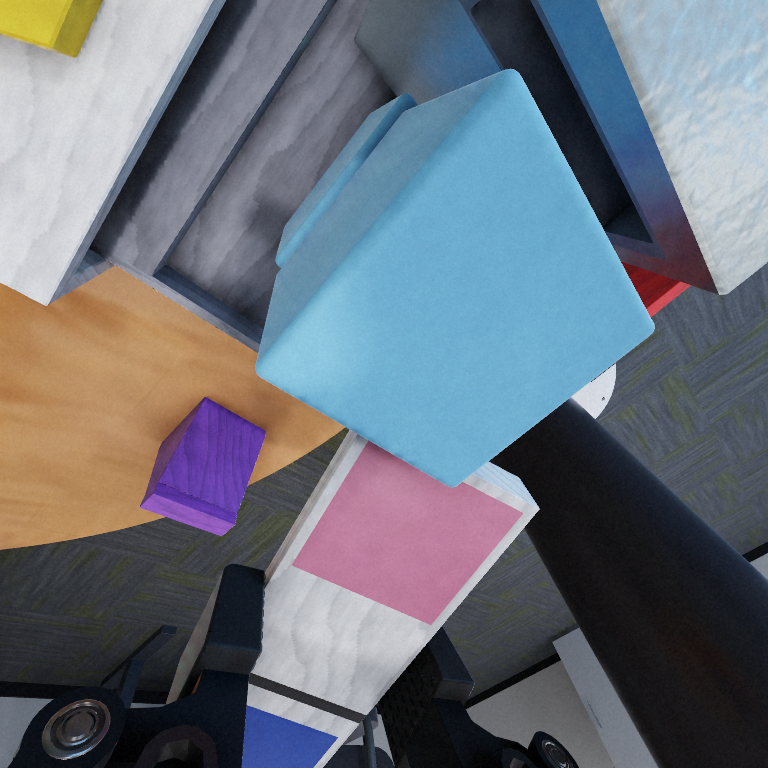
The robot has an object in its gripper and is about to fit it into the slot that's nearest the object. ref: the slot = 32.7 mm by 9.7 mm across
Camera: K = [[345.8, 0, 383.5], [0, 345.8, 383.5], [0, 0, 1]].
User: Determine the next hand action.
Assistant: Tilt the object's back end 13 degrees up in the image, pivoting on its leading end. Roll it 18 degrees clockwise, as seen from its back end. Shift the object 19.5 mm up in the image and 7.6 mm towards the camera. Then guide it straight in.

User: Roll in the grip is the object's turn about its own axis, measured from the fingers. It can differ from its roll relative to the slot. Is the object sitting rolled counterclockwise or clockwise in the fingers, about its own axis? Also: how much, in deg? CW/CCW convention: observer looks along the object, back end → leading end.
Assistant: Counterclockwise, 11 degrees

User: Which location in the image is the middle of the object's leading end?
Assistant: [452, 451]

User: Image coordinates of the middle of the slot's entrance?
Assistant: [570, 138]

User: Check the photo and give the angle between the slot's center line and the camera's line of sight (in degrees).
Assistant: 66 degrees

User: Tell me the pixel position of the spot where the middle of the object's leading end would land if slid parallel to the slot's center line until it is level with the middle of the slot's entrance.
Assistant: [668, 265]

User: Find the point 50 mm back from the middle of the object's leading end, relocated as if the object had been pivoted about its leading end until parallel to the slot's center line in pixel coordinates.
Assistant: [279, 599]
